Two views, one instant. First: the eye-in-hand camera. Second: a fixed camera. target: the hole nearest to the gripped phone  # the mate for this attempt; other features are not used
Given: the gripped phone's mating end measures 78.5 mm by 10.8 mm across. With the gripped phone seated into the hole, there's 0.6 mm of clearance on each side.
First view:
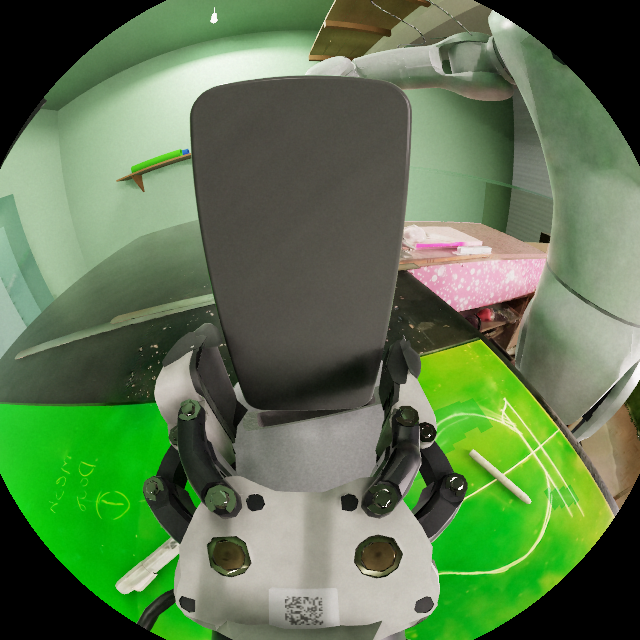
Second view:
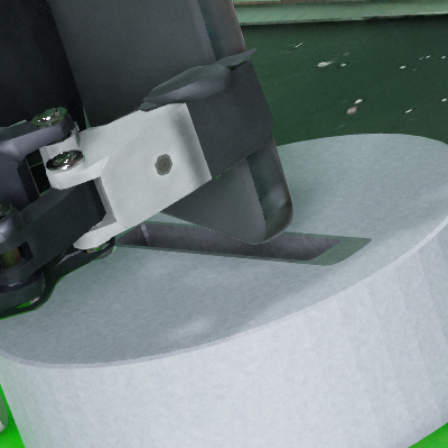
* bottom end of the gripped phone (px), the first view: [308, 405]
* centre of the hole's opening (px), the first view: [316, 409]
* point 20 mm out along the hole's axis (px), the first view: [314, 390]
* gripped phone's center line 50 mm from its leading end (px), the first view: [305, 346]
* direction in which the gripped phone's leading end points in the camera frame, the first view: [0.00, 0.82, 0.57]
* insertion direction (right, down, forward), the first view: [0.06, 0.82, 0.56]
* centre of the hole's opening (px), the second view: [222, 241]
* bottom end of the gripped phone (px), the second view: [205, 218]
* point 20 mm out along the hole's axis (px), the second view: [198, 171]
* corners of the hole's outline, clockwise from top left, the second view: [110, 243], [142, 223], [344, 239], [311, 261]
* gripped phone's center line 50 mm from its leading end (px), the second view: [148, 42]
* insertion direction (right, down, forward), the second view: [0.31, 0.89, 0.34]
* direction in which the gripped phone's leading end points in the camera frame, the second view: [0.28, 0.87, 0.40]
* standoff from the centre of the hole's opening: 6.0 mm
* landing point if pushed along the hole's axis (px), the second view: [212, 239]
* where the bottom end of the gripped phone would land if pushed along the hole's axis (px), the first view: [309, 410]

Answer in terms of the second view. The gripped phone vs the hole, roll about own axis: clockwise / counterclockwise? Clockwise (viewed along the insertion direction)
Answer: clockwise

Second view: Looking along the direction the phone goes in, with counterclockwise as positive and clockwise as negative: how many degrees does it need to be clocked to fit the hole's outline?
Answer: 9.9°

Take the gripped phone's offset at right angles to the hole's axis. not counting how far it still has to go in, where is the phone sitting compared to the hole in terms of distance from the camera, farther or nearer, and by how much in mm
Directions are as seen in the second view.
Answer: farther, 4.1 mm

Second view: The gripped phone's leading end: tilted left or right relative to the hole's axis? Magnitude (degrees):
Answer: left, 1.2°

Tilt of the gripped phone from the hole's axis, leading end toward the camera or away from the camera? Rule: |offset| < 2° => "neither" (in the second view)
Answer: away

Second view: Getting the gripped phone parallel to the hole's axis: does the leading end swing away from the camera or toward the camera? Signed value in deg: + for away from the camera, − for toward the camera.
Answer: -3.3

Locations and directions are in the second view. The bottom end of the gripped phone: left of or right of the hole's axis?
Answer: left

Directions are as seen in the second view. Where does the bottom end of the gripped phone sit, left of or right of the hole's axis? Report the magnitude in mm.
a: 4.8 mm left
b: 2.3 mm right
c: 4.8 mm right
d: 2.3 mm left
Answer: d

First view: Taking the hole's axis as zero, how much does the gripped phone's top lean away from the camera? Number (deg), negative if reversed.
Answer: -0.7
